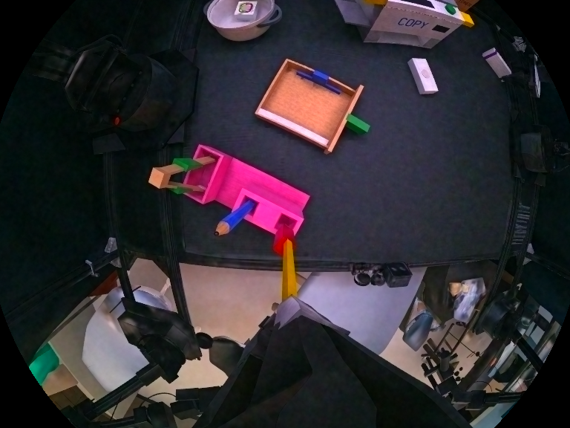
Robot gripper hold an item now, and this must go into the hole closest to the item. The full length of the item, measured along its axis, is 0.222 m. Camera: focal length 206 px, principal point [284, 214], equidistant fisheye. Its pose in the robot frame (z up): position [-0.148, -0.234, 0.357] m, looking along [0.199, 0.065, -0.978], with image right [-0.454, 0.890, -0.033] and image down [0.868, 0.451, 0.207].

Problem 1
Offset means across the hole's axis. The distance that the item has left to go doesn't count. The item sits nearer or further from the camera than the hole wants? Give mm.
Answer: Further, 5.2 mm.
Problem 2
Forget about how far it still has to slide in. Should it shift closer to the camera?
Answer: Yes
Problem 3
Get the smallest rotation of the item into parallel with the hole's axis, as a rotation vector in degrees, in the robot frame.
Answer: [0, 4, 0]
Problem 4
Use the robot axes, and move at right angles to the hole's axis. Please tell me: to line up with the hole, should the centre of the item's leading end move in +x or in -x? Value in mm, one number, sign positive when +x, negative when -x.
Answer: -4.7
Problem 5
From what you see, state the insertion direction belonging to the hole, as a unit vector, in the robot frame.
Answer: [0.00, 0.00, -1.00]
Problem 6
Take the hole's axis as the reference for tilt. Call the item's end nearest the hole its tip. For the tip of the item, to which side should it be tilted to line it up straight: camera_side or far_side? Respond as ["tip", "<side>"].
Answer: ["tip", "camera_side"]
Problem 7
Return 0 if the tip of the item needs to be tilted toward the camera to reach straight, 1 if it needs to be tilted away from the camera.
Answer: 0
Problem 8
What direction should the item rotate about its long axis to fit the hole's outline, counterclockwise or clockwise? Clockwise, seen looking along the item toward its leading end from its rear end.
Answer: Counterclockwise
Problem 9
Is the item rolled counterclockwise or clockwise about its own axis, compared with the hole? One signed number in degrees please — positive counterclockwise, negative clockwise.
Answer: -11
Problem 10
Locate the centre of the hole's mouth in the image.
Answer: [285, 224]
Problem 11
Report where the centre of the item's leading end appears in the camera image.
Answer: [284, 231]
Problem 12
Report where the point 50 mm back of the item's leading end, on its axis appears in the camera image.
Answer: [284, 244]
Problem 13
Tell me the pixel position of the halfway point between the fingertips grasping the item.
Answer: [288, 308]
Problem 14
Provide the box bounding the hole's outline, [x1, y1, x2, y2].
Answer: [273, 212, 297, 236]
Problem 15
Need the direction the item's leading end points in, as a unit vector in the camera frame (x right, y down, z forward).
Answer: [0.00, -0.15, 0.99]
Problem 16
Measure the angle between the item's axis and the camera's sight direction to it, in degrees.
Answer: 14°
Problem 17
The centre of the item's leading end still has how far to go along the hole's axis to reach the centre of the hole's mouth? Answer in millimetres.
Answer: Hard to tell at this size: about 0 to 19 mm. A closer look would settle it.
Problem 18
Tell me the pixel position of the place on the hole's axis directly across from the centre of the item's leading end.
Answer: [284, 227]
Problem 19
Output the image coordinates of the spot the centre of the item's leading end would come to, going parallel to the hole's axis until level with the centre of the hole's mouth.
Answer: [285, 228]
